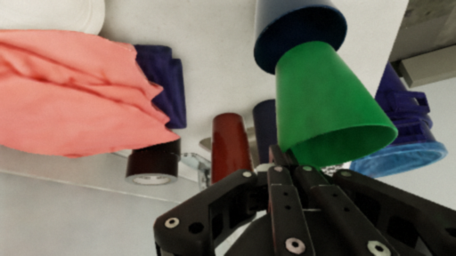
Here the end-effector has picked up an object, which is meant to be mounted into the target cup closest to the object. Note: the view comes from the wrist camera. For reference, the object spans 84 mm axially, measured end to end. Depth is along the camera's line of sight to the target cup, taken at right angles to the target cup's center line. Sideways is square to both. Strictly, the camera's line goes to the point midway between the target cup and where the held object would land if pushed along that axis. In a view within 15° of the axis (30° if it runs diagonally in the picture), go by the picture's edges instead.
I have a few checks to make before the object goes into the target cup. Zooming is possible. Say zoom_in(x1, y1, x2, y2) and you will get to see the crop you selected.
zoom_in(180, 0, 420, 240)
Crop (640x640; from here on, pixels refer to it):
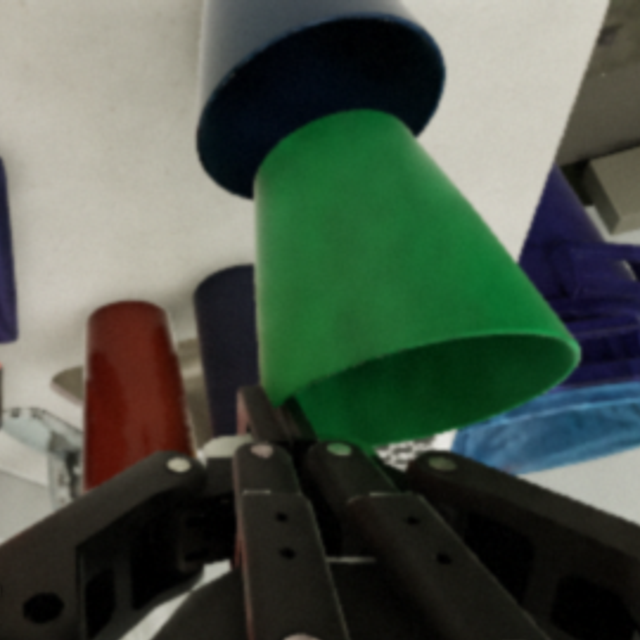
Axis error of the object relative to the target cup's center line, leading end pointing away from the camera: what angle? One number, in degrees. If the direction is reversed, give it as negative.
0
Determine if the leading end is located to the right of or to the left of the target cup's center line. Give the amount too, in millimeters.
0 mm
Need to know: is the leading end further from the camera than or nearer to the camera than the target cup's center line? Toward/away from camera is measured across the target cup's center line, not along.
Further
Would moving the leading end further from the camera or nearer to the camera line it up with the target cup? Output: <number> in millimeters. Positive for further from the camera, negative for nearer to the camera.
-8
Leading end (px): [329, 171]
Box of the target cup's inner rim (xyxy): [201, 19, 438, 200]
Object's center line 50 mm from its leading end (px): [374, 297]
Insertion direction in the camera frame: [-0.07, -0.89, 0.45]
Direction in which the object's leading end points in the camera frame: [-0.10, -0.88, 0.47]
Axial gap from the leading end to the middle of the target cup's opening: 14 mm
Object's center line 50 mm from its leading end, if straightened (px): [367, 300]
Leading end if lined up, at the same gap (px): [325, 157]
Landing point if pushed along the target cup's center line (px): [320, 140]
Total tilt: 2 degrees
